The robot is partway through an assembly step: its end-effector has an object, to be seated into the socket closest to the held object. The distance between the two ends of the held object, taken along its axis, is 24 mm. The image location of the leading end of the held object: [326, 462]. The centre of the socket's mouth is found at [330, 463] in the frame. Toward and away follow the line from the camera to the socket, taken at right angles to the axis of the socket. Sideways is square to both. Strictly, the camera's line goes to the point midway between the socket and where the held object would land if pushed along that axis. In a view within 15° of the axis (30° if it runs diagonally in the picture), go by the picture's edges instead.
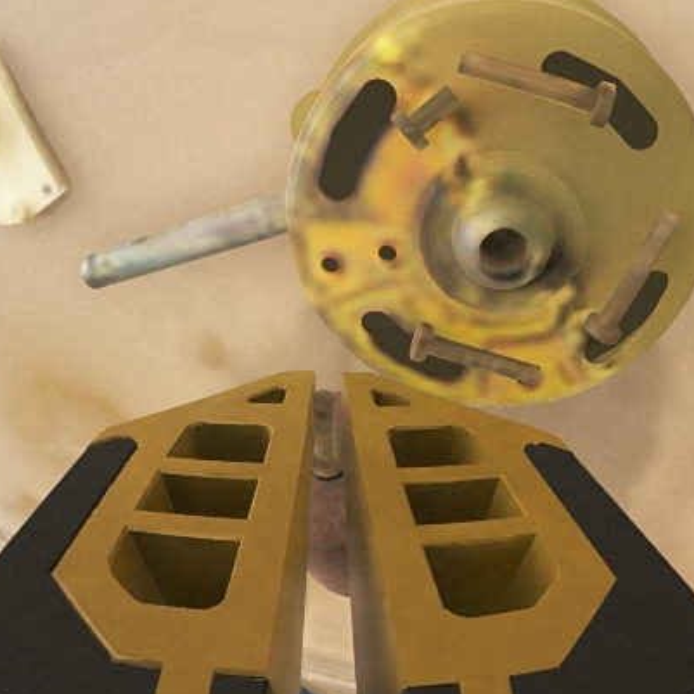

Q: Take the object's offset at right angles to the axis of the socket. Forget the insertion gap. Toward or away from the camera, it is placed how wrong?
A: Too much toward the camera

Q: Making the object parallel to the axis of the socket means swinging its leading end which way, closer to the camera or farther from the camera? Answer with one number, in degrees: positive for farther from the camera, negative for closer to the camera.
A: -11

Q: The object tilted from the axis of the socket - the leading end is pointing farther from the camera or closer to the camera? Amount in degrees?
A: Farther, 11°

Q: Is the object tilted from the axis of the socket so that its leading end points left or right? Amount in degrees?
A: Left, 11°
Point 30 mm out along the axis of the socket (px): [281, 374]
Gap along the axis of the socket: 4.8 mm
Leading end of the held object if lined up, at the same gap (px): [323, 451]
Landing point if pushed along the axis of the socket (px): [333, 474]
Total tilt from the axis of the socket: 15°
